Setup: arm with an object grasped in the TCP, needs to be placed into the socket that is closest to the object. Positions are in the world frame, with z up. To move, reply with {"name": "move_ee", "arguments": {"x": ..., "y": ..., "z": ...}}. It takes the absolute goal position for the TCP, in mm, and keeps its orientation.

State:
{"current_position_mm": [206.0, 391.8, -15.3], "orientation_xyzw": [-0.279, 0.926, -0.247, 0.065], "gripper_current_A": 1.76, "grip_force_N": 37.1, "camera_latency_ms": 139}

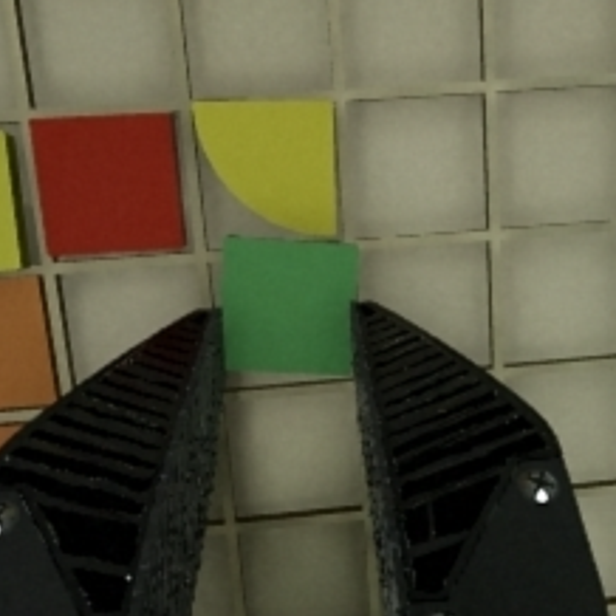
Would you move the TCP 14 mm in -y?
{"name": "move_ee", "arguments": {"x": 206.0, "y": 377.8, "z": -15.3}}
